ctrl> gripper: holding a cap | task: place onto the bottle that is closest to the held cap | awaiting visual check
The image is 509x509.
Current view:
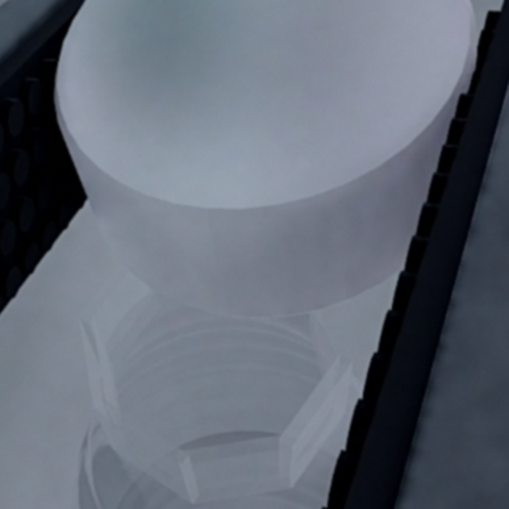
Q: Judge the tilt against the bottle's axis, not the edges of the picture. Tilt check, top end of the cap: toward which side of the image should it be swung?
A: Right
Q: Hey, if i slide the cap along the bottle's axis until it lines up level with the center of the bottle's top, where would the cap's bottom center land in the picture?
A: (267, 237)
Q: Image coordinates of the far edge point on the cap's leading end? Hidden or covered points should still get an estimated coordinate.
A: (254, 45)
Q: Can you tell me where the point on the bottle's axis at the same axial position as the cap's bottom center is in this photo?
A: (199, 284)
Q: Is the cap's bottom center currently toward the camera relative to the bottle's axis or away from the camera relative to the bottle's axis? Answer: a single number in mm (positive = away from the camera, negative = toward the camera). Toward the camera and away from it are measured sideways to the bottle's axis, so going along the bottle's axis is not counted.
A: 11.3
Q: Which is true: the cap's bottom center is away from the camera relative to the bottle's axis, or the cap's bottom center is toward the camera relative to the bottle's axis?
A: away
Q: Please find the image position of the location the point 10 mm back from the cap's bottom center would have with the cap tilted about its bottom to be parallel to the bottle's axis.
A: (265, 113)
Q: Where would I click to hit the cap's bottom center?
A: (266, 173)
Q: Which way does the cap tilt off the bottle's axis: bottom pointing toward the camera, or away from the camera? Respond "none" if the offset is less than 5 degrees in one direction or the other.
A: none
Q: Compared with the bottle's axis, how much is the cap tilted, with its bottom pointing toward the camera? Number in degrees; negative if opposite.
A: 3
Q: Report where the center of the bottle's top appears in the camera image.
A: (207, 338)
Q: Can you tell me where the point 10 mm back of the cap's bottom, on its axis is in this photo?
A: (257, 108)
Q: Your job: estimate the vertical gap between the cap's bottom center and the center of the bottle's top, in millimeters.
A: 12.7
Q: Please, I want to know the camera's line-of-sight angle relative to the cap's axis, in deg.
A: 36
